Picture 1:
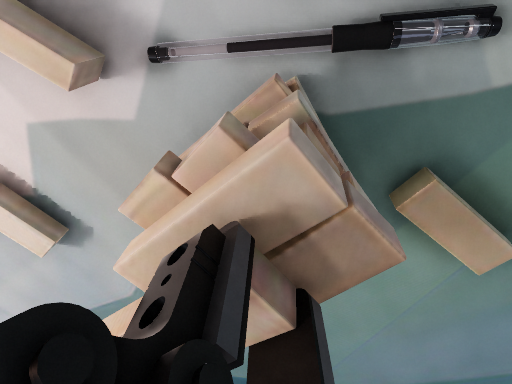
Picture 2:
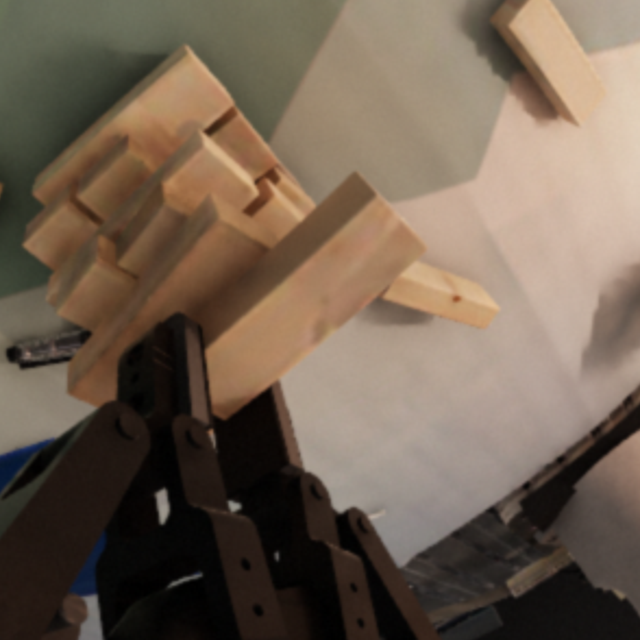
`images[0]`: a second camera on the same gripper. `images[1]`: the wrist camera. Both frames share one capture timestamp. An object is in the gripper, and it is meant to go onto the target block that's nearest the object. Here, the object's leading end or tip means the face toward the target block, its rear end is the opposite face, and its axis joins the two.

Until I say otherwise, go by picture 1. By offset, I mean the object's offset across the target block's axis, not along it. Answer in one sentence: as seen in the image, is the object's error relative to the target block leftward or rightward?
Its error is leftward.

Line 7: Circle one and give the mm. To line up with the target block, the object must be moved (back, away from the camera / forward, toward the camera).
Forward, toward the camera, 31 mm

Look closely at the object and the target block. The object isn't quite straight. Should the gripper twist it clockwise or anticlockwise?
anticlockwise

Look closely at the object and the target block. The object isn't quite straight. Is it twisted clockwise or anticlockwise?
clockwise

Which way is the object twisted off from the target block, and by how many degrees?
Clockwise, 2°
